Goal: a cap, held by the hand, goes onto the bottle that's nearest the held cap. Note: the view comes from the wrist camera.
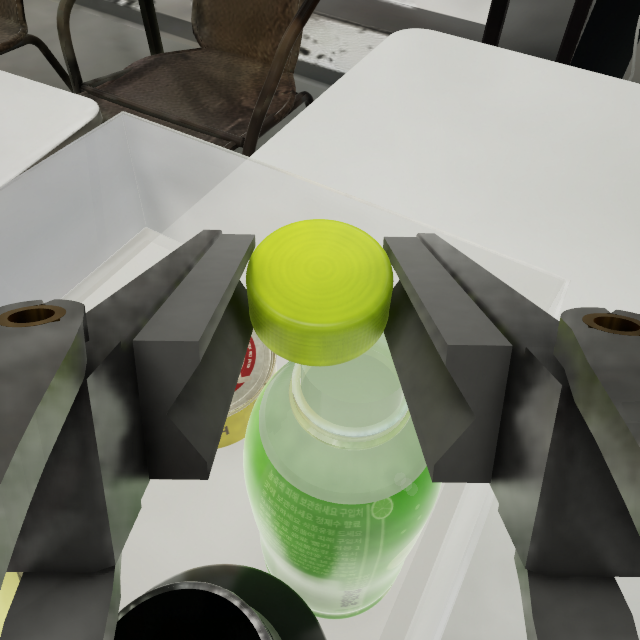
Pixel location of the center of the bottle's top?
[355, 354]
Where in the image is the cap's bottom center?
[319, 306]
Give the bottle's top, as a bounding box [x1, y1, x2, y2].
[300, 311, 411, 402]
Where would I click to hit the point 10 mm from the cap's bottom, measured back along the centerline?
[319, 277]
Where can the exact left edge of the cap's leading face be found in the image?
[250, 301]
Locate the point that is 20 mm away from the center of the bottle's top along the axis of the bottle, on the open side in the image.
[363, 297]
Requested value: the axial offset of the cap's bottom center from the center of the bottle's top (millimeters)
11 mm
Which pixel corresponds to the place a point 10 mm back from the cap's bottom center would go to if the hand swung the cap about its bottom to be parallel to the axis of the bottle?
[319, 275]
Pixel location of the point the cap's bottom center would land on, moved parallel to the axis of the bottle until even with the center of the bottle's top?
[318, 335]
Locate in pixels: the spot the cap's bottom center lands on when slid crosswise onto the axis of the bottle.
[359, 325]
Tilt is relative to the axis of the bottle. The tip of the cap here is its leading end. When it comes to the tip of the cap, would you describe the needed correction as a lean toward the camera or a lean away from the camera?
Toward
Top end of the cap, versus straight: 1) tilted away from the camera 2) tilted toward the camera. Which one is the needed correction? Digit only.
1
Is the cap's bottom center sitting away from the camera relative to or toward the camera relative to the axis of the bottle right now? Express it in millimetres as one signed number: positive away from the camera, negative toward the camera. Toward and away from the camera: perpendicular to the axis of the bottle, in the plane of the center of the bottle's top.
4
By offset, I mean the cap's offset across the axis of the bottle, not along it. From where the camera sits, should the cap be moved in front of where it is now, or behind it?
in front
